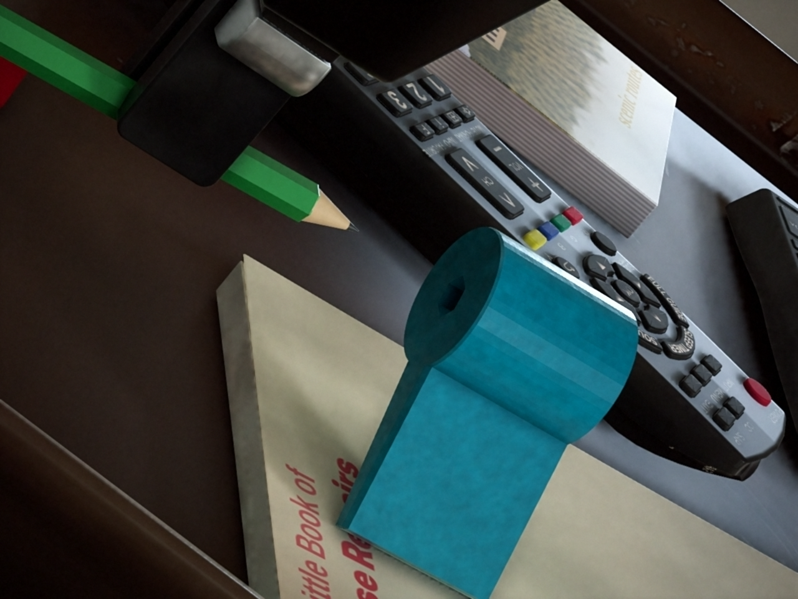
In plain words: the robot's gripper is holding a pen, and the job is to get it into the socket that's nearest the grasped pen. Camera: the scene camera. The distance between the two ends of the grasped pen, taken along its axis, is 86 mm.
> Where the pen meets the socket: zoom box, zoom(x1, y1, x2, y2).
zoom(230, 130, 550, 450)
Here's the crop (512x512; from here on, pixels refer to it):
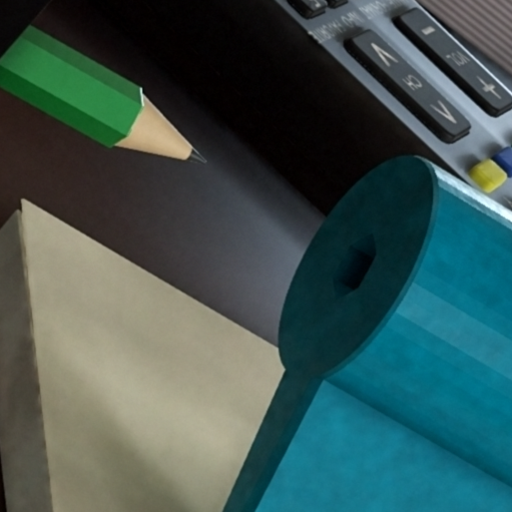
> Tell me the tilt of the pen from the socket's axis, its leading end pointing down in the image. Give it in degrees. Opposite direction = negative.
-1.1
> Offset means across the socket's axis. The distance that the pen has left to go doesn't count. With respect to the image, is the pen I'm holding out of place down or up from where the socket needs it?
up
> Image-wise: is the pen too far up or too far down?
Too far up
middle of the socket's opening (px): (354, 266)
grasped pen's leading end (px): (205, 162)
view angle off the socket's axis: 65.9°
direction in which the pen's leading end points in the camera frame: [0.80, 0.45, 0.39]
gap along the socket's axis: 23 mm
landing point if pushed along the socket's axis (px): (363, 255)
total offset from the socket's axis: 2 mm
